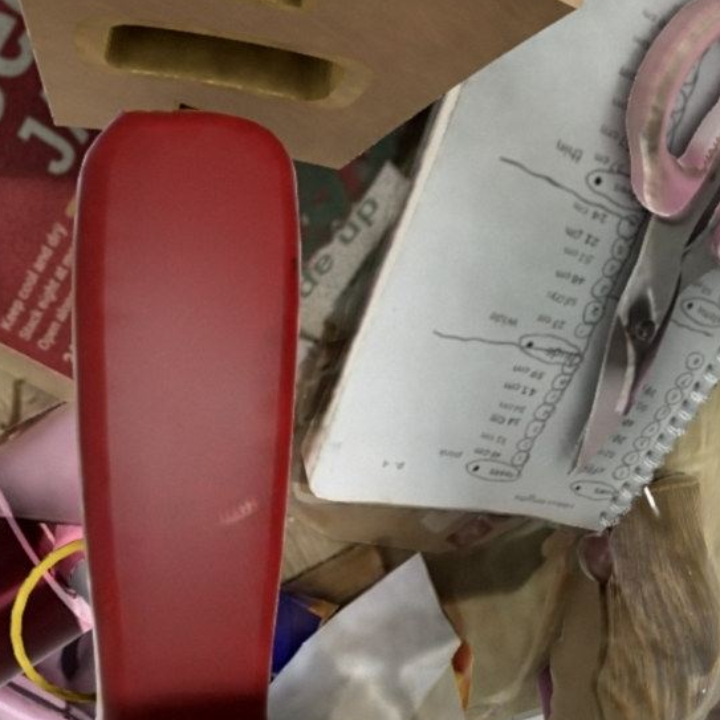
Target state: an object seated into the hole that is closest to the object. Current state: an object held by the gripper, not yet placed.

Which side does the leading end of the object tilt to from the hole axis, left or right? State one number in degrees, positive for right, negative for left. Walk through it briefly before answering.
Leading end at (186,118)
50 mm back along its center line: (182,493)
If it were straight, that would be at (134,489)
The difference has a component of 48.0 px right
At about 7.6 px/mm, that's 48.0 / 7.6 = 6.3 mm
Its tail end leans asin(6.3 / 50) = 7° that way, so its leading end points left
Answer: -7

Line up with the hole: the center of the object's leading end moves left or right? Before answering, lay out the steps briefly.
Leading end at (186,118), hole at (222,63)
Gap along the axis ≈ 8.7 mm
Pushed straight in, it lands at (195,61)
Its miss has a component of 26.9 px left
Scale that way ≈ 7.7 px/mm
Offset = 26.9 / 7.7 = 3.5 mm
Answer: right

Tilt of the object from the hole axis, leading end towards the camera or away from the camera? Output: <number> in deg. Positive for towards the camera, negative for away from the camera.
-1

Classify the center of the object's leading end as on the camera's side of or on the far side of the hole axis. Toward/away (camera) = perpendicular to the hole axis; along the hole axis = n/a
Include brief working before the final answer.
Leading end at (186,118), hole at (222,63)
Gap along the axis ≈ 8.7 mm
Pushed straight in, it lands at (195,61)
Its miss has a component of 2.6 px away from the camera
Scale that way ≈ 2.96 px/mm
Offset = 2.6 / 2.96 = 0.9 mm
Answer: far side

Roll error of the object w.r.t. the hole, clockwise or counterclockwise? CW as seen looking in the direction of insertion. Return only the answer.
clockwise

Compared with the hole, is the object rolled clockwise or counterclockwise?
clockwise
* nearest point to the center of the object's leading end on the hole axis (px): (213,120)
